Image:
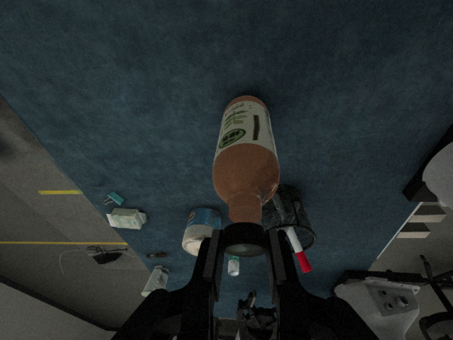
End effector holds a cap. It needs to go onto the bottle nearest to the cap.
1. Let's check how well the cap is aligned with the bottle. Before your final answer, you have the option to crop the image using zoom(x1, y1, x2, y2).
zoom(190, 180, 290, 280)
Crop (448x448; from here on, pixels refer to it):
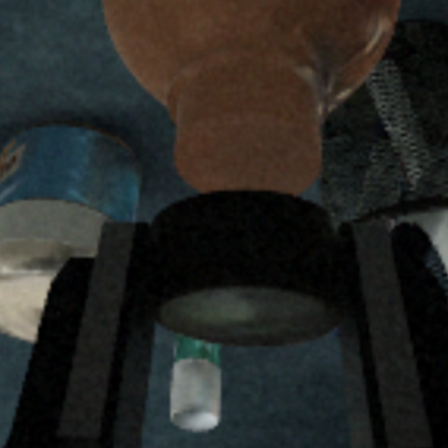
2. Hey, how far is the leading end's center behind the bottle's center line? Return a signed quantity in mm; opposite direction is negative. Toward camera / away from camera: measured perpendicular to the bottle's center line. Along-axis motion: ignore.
-2.9
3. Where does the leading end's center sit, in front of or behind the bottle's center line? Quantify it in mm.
in front, 2.9 mm
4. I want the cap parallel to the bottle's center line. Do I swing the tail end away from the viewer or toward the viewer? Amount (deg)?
toward, 9°
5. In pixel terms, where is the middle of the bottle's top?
(248, 162)
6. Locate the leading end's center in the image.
(244, 226)
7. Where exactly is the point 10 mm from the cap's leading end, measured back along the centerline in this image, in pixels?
(243, 289)
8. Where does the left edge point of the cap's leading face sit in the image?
(151, 222)
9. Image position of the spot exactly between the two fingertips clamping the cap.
(244, 297)
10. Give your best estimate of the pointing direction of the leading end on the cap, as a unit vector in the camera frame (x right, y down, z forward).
[0.08, -0.75, 0.66]
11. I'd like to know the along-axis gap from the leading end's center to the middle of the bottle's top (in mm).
14.6 mm
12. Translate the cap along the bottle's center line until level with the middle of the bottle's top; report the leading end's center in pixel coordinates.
(245, 152)
